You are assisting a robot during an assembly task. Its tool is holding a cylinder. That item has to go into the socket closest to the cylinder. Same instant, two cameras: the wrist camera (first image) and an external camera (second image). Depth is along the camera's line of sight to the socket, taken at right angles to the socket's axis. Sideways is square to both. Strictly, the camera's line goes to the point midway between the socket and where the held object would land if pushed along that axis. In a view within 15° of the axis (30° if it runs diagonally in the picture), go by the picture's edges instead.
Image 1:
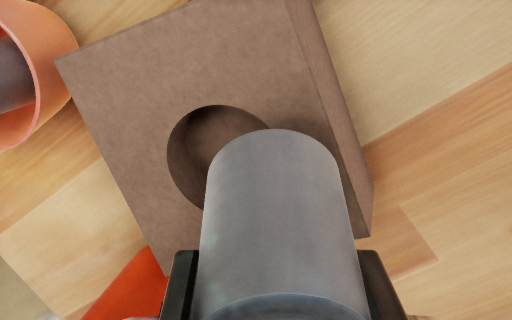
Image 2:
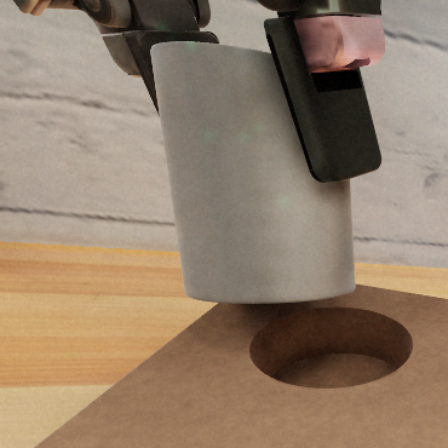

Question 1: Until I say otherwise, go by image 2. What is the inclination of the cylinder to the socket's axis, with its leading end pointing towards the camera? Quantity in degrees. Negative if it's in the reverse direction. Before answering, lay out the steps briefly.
If it were straight, the cylinder would be seen about 62° from end-on
It's seen about 81° from end-on
Its rear end leans 81 - 62 = 19° farther from the camera, so its leading end points closer to the camera
=> 19
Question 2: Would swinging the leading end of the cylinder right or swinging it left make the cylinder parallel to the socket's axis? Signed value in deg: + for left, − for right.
1
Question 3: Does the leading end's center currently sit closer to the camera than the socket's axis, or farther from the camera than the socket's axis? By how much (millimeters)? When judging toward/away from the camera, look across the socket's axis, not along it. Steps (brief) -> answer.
Image 2: leading end at (277, 290), socket at (336, 343)
Image 1: leading end at (273, 182), socket at (225, 164)
Let g be the gap along the axis, d the offset away from image 2's camera, and s the offset to the right in image 2
s ≈ -15.0 mm
In image 2 it looks 16.6 mm out along the axis: 0.83 g + 0.55 d + 0.03 s = 16.6
In image 1 it looks 16.2 mm across the axis (right is positive): 0.98 d - 0.22 s = 16.2
Solving: g = 11.8 mm, d = 13.2 mm
=> Farther, 13.2 mm
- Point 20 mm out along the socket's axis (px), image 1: (207, 190)
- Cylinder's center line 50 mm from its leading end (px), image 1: (279, 311)
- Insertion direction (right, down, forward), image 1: [0.24, -0.42, 0.88]
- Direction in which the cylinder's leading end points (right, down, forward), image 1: [-0.01, -0.61, 0.79]
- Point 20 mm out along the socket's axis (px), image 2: (335, 285)
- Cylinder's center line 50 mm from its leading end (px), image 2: (260, 114)
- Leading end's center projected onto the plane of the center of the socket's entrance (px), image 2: (280, 323)
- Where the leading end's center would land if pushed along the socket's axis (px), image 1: (280, 166)
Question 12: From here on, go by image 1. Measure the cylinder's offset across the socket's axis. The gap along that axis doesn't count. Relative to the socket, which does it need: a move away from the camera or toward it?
away
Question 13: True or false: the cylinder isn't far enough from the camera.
True
